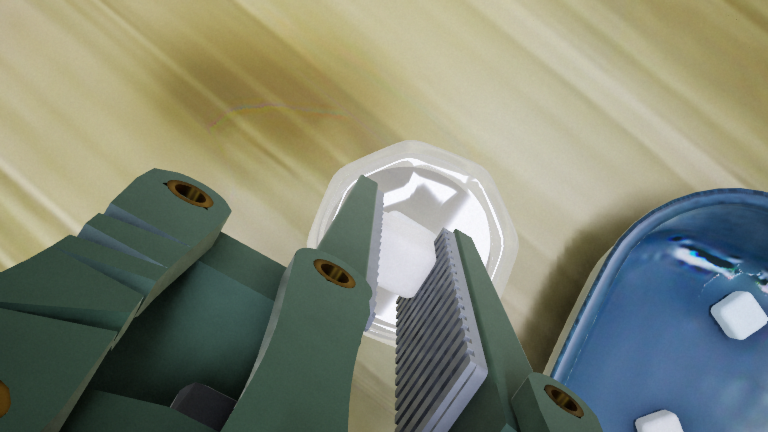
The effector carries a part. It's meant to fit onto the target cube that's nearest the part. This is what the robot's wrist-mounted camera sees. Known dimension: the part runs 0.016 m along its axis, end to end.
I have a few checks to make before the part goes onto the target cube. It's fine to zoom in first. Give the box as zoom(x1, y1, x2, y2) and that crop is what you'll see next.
zoom(300, 130, 470, 300)
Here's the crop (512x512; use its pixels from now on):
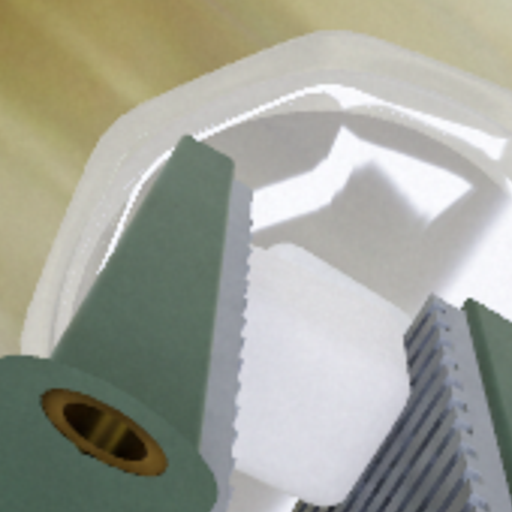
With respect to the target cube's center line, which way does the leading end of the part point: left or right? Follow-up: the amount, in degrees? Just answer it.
right, 1°
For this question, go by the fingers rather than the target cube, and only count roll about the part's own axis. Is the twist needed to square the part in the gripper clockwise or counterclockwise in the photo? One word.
clockwise
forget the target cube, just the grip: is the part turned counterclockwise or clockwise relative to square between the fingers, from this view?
counterclockwise
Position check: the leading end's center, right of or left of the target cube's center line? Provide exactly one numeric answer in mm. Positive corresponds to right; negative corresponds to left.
-2
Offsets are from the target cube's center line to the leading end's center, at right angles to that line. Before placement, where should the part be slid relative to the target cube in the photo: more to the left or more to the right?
It should be slid more to the right.
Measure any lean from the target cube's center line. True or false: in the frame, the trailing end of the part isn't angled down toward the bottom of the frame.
False
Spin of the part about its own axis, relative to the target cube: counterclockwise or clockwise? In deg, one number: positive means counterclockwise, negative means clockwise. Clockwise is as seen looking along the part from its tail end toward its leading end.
5
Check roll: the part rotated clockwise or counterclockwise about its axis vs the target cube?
counterclockwise
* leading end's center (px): (286, 337)
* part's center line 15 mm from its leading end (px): (284, 405)
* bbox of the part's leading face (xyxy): [164, 228, 409, 444]
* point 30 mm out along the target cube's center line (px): (311, 340)
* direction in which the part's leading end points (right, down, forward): [0.03, -0.29, 0.96]
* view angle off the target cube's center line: 2°
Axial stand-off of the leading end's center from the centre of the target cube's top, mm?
Hard to tell when looking along the axis: probably 10 to 30 mm. A side view would help.
